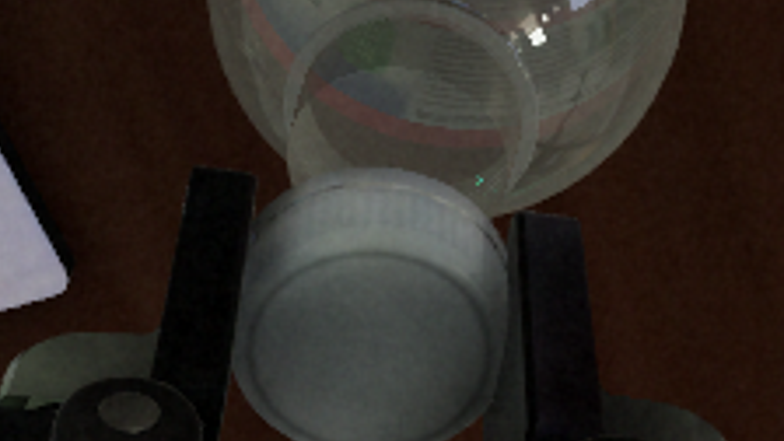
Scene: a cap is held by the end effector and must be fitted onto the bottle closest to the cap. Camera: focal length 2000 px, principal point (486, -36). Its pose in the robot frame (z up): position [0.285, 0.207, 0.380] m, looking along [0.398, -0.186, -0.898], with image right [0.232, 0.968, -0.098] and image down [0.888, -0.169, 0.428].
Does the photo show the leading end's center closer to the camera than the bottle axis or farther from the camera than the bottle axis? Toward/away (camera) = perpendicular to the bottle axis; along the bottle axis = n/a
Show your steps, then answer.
Leading end at (372, 284), bottle at (396, 165)
Gap along the axis ≈ 16.8 mm
Pushed straight on, it lands at (395, 197)
Its miss has a component of 31.5 px farther from the camera
Scale that way ≈ 7.7 px/mm
Offset = 31.5 / 7.7 = 4.1 mm
Final answer: Farther

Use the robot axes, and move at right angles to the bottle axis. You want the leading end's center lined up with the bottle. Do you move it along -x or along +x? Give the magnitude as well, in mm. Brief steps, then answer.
Move right ≈ -0.7 mm, along [0.46, 0.89, 0.00]
Move farther from the camera ≈ -4.1 mm, along [0.89, -0.46, 0.00]
x: -0.7 × 0.46 + -4.1 × 0.89 = -4.0 mm
Final answer: 4.0 mm -x

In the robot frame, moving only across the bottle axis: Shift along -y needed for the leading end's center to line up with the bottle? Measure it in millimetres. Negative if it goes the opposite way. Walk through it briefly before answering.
Move right ≈ -0.7 mm, along [0.46, 0.89, 0.00]
Move farther from the camera ≈ -4.1 mm, along [0.89, -0.46, 0.00]
y: -0.7 × 0.89 + -4.1 × -0.46 = 1.3 mm
Final answer: -1.3

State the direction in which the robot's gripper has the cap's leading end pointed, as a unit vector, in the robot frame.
[-0.03, -0.12, -0.99]

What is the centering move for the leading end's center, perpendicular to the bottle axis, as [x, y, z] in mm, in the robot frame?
[-4.0, 1.2, 0.0]

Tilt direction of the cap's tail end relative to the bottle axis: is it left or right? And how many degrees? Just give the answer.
7° right
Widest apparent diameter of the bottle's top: 225 px
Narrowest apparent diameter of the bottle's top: 191 px
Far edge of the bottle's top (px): (372, 256)
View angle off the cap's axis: 35°
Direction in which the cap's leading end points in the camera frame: [-0.03, -0.43, 0.90]
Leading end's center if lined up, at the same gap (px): (374, 250)
